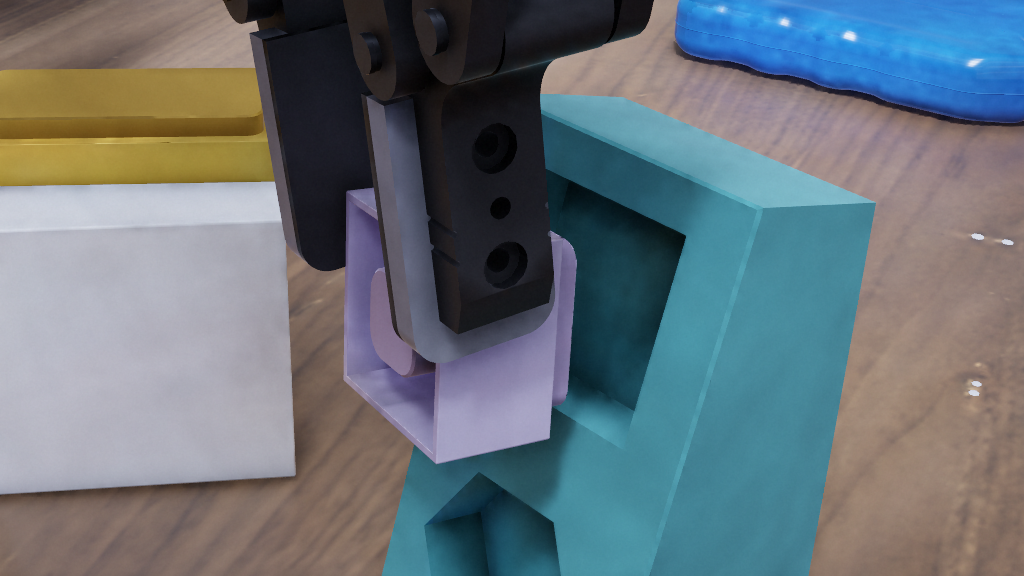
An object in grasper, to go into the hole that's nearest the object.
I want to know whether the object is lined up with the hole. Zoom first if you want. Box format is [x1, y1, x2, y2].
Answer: [230, 46, 760, 576]
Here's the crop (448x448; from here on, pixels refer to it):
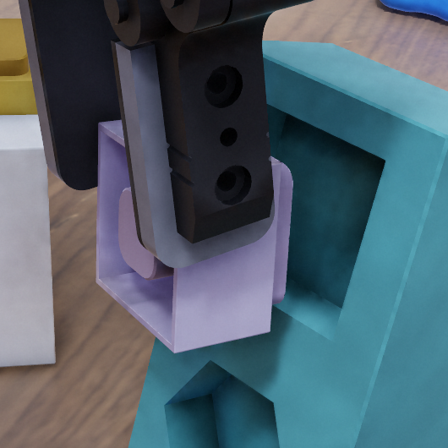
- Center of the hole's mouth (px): [287, 214]
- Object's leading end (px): [251, 214]
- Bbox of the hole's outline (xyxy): [200, 92, 385, 341]
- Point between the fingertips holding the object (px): [152, 171]
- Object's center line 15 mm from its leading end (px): [179, 226]
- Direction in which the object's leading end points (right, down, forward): [0.86, -0.14, 0.49]
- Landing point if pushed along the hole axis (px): [277, 211]
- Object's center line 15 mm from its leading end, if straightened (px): [193, 220]
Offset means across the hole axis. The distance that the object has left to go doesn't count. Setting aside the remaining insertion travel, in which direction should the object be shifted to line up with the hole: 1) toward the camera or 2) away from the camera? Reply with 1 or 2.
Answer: 1
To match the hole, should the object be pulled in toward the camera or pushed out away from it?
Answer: Pulled in
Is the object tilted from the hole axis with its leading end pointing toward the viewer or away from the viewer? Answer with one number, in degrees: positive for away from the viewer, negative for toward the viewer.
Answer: -17
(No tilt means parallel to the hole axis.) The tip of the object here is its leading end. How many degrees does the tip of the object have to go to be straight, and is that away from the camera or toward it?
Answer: 17°, away from the camera
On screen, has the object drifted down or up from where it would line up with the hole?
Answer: Up
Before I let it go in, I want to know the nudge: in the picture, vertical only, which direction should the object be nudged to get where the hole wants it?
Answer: Down
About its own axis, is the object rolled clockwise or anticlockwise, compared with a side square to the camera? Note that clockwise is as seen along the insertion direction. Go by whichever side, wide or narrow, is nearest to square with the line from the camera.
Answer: Clockwise
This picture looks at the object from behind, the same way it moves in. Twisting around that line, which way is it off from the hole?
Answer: Counterclockwise.
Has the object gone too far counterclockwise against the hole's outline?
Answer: Yes
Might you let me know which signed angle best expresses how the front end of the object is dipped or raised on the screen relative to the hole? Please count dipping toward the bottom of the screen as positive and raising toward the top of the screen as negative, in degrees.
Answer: -3°
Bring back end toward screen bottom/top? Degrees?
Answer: Toward screen top, 3°
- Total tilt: 18°
